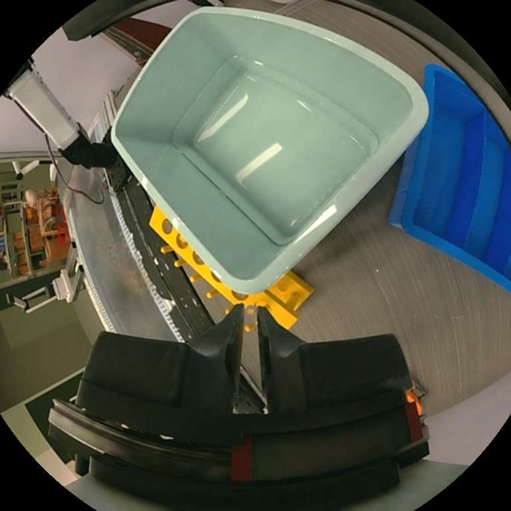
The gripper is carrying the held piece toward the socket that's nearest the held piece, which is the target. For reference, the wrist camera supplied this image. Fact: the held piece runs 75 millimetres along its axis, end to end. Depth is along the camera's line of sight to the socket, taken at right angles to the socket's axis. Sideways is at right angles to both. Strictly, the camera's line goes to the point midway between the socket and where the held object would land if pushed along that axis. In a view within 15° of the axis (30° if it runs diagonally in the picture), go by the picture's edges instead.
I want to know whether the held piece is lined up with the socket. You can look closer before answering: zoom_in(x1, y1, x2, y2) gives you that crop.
zoom_in(200, 280, 300, 380)
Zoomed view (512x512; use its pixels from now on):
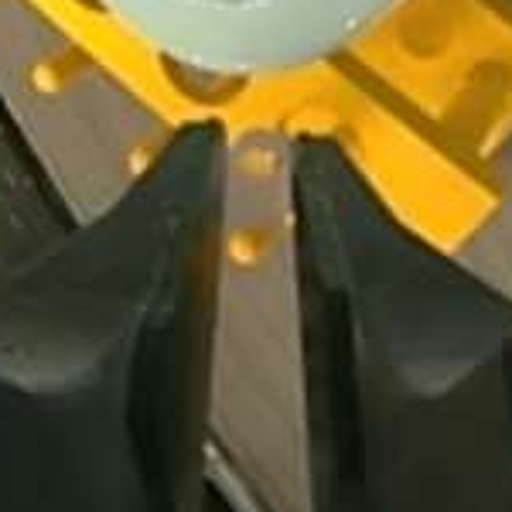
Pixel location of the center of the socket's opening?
(318, 156)
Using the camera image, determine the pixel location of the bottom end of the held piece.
(259, 153)
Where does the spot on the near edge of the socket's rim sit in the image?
(348, 124)
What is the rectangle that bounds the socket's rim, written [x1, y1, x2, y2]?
[271, 109, 367, 201]
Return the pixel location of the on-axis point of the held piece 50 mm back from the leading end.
(257, 173)
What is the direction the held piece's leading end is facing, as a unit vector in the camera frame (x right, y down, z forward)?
[-0.02, 0.20, 0.98]
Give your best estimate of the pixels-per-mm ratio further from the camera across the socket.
3.9
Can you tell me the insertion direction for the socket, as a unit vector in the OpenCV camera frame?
[0.40, -0.20, 0.89]
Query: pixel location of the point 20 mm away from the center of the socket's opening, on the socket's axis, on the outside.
(279, 199)
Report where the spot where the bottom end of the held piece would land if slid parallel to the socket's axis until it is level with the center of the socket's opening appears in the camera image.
(274, 139)
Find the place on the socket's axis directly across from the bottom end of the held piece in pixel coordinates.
(305, 171)
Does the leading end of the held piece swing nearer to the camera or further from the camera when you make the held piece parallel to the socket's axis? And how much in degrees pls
Nearer, 34°
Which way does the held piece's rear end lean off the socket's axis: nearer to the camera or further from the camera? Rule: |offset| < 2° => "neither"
Nearer
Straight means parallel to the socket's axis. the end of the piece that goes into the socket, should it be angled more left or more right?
right
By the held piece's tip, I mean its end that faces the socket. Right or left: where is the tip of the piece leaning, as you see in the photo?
left
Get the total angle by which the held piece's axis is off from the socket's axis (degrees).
34°
